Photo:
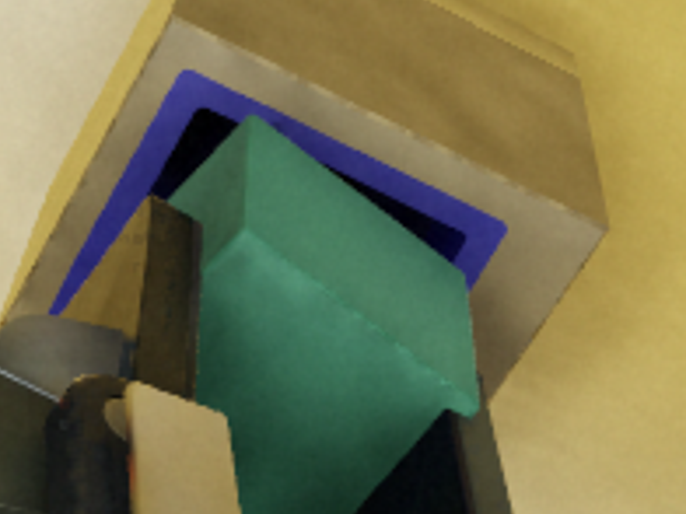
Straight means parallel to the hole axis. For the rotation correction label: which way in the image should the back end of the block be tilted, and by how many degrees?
Left, 4.5°

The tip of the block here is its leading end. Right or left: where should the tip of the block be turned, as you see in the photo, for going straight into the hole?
right

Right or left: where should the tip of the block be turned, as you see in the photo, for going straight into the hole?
right

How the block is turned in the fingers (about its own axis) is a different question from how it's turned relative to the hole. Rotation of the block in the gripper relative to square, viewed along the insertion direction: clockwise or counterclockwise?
Clockwise

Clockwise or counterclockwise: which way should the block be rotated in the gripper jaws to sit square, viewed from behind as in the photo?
Counterclockwise

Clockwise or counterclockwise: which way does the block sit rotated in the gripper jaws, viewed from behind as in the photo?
Clockwise

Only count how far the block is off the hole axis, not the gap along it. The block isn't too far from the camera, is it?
No, it isn't.

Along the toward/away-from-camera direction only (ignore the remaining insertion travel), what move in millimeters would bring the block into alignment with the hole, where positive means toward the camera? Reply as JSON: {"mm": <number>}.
{"mm": -2}

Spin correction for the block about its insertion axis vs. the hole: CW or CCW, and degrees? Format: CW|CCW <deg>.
CCW 13.9
